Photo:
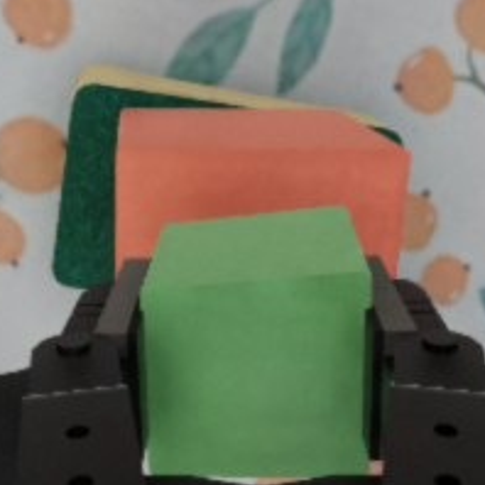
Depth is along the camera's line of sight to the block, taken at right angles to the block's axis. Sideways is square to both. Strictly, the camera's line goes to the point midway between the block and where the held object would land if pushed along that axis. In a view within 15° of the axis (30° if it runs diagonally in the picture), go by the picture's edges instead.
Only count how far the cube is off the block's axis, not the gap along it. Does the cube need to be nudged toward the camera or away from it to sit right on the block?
Away from it
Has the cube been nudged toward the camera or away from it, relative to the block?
Toward it
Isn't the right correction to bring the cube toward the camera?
No
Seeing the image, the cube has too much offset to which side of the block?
The left
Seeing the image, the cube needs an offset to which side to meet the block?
The right
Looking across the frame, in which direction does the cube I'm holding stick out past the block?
To the left.
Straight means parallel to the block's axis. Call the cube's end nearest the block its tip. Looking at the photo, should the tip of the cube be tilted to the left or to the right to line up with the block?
To the left.
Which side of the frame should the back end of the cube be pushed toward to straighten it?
Right
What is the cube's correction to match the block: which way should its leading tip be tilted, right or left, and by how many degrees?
Left, 6.4 degrees
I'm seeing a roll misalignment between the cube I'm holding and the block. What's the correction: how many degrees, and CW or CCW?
3.2° CW
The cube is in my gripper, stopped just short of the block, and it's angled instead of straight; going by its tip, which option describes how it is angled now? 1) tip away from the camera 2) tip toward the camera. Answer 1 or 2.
1
